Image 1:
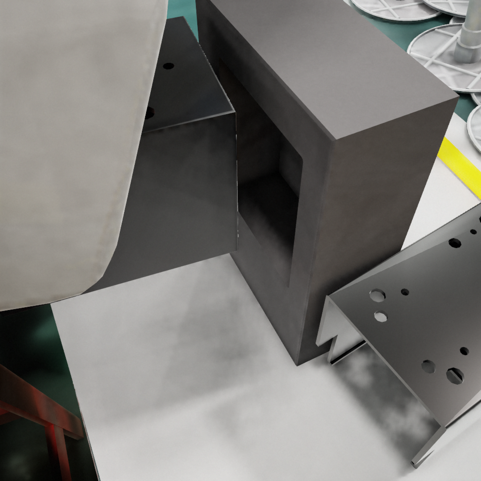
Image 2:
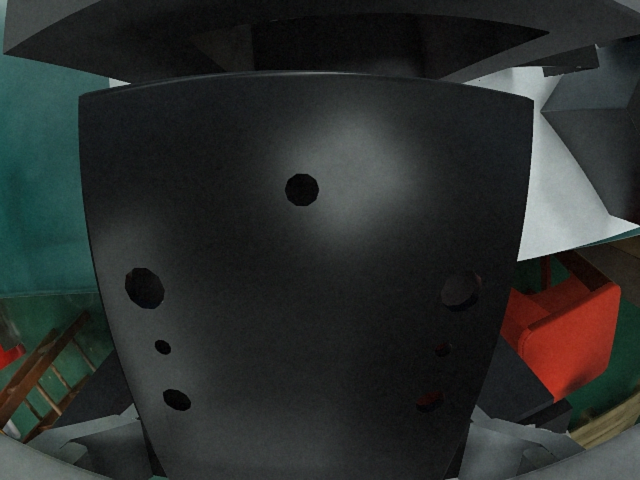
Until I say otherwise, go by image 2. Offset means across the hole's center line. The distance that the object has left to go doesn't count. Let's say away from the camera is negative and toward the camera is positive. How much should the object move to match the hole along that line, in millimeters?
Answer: -16.1 mm

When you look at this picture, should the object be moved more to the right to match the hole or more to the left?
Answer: right

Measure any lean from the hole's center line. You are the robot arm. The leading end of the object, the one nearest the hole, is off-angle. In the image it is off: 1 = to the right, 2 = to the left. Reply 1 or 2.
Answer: 1
